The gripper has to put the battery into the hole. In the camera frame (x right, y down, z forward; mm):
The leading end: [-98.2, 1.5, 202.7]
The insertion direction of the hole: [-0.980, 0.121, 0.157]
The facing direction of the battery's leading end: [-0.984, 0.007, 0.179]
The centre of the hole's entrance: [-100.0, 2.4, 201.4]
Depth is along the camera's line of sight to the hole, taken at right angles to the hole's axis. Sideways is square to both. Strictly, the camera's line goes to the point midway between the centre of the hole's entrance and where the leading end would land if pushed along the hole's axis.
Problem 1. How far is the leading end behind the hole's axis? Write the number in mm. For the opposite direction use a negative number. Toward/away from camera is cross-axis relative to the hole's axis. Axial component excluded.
1.6
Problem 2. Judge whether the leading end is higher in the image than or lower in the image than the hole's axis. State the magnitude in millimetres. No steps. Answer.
higher, 0.6 mm
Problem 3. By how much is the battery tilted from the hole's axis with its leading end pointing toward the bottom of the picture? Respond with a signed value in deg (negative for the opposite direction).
-6
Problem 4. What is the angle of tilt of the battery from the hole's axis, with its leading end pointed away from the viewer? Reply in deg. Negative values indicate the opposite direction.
2
